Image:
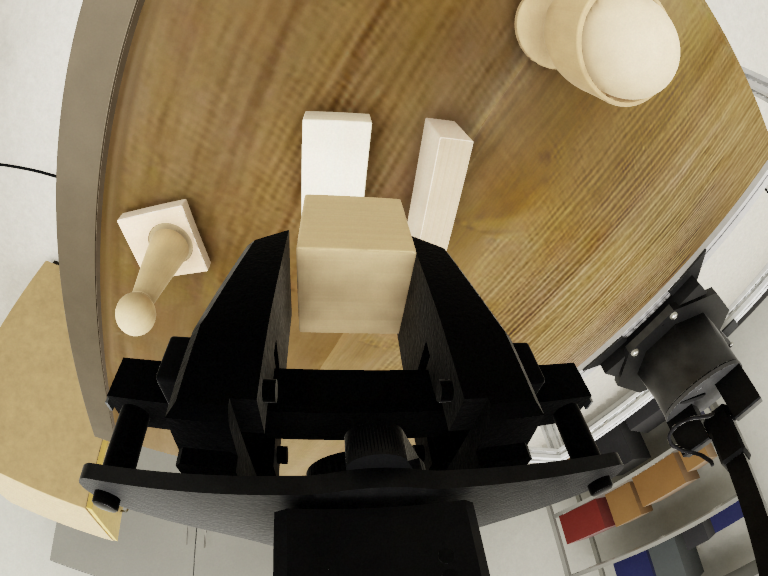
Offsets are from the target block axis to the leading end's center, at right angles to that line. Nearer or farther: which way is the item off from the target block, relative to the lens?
Nearer
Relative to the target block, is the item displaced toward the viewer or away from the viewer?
Toward the viewer
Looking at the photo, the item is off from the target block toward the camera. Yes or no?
Yes
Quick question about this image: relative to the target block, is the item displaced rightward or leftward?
It's displaced rightward.
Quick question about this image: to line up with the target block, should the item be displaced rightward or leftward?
It should be displaced leftward.
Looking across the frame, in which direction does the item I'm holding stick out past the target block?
To the right.
